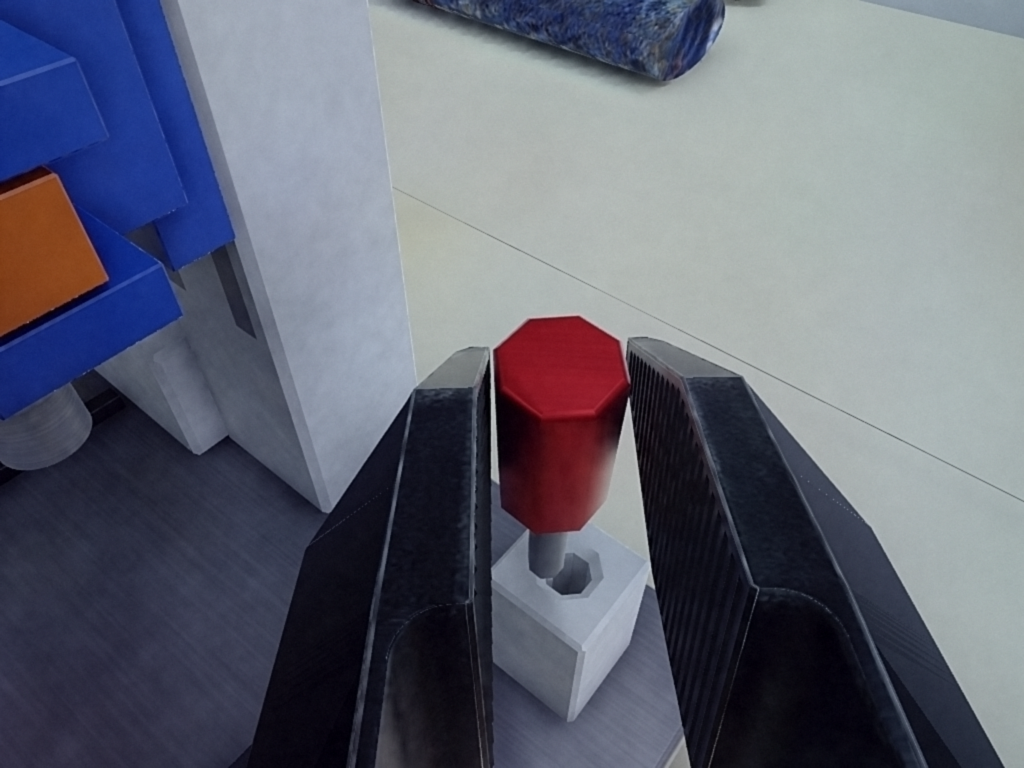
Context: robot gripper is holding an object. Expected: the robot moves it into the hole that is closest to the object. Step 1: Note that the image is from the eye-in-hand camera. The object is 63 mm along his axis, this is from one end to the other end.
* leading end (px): (544, 572)
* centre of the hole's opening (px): (568, 568)
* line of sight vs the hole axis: 30 degrees
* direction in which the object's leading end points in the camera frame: [0.01, 0.58, 0.81]
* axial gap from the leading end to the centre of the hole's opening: 7.8 mm
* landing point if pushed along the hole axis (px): (543, 593)

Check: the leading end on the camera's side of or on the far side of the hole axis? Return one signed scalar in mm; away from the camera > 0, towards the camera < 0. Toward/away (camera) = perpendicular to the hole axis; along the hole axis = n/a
-5.9

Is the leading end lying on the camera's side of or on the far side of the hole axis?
camera's side

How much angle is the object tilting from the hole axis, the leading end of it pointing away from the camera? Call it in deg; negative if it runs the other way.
8

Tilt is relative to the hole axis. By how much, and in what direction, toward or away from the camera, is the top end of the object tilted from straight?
8° toward the camera
